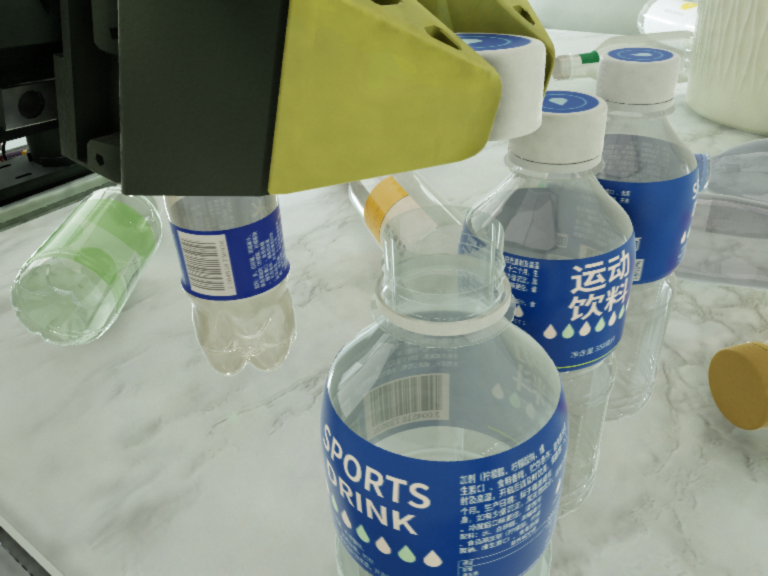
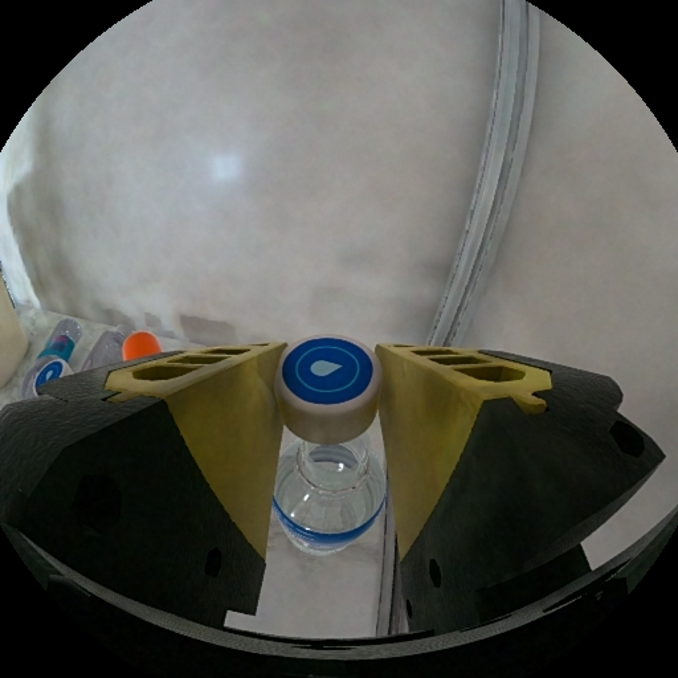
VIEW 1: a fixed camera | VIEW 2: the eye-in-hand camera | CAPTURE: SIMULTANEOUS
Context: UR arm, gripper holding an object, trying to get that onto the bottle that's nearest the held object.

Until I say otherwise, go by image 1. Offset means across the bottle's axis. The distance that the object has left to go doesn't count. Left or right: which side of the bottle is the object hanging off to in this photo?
right

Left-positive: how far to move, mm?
3.9 mm

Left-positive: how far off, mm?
-3.9 mm

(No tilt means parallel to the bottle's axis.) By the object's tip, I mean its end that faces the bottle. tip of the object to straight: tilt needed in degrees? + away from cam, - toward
+4°

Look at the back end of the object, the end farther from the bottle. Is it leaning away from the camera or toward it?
Away

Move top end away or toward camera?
toward

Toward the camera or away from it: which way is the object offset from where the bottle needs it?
Away

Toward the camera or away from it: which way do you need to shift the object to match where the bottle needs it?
Toward
